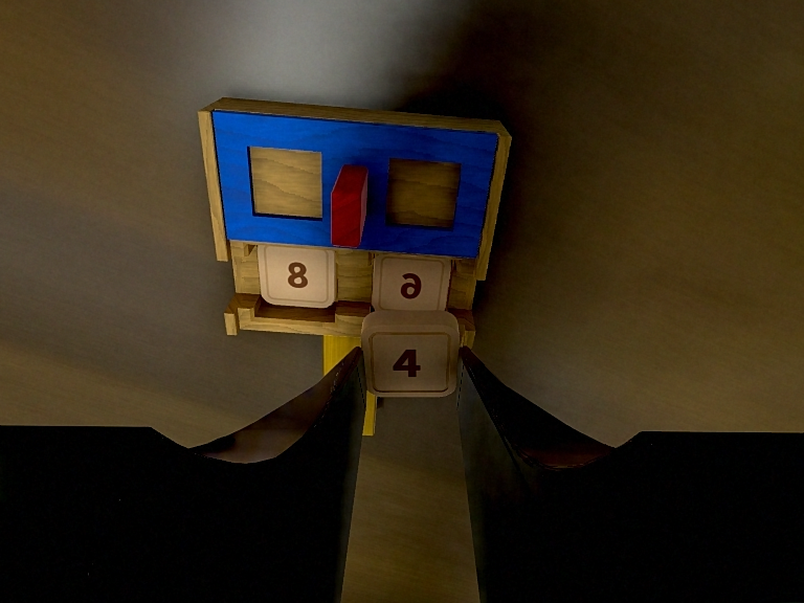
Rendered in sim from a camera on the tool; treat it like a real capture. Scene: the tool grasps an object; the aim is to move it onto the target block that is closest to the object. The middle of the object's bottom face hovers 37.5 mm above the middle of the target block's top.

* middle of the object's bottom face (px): (410, 347)
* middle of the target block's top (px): (410, 285)
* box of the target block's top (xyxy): [370, 248, 453, 320]
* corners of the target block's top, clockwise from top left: (373, 248), (453, 254), (444, 320), (370, 315)
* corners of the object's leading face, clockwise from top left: (361, 309), (458, 309), (454, 381), (367, 381)
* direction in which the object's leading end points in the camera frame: [0.02, -0.56, 0.83]
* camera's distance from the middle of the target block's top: 18.4 cm
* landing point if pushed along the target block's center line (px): (410, 285)
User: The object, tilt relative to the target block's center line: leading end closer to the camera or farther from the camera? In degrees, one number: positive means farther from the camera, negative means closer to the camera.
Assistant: -3
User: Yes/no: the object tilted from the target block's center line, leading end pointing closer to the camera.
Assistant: yes
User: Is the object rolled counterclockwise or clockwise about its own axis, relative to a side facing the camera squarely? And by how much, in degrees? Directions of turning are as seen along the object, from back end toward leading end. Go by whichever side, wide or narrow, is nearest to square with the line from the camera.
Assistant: 1 degree counterclockwise
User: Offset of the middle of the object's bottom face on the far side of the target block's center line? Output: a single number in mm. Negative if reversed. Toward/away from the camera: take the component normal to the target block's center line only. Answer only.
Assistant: -0.1
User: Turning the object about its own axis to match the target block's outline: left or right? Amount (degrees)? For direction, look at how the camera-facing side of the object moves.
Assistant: 5 degrees right
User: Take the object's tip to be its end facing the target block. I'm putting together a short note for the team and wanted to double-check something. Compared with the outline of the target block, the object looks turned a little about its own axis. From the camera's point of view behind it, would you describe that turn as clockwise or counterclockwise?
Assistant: Counterclockwise
